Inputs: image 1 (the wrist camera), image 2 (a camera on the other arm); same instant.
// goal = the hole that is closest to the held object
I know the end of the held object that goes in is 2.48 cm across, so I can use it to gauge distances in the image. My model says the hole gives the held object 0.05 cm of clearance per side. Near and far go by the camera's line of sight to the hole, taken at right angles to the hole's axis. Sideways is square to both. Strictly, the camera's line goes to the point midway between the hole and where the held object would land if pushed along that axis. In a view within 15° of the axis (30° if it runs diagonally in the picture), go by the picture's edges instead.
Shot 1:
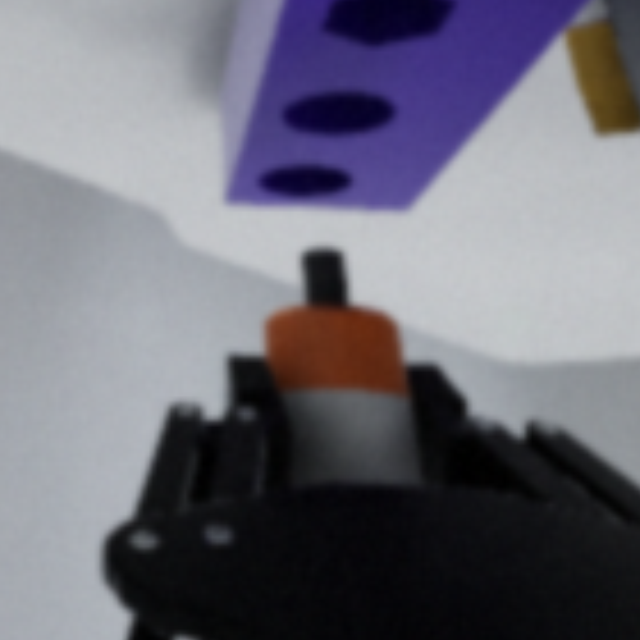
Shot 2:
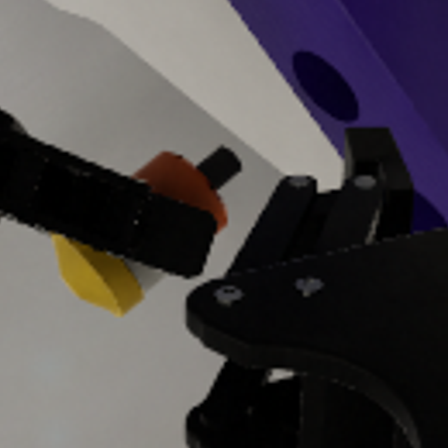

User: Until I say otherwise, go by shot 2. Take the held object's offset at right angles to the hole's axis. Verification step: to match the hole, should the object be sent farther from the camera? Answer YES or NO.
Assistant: NO

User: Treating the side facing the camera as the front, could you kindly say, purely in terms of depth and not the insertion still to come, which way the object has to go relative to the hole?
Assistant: Toward the front
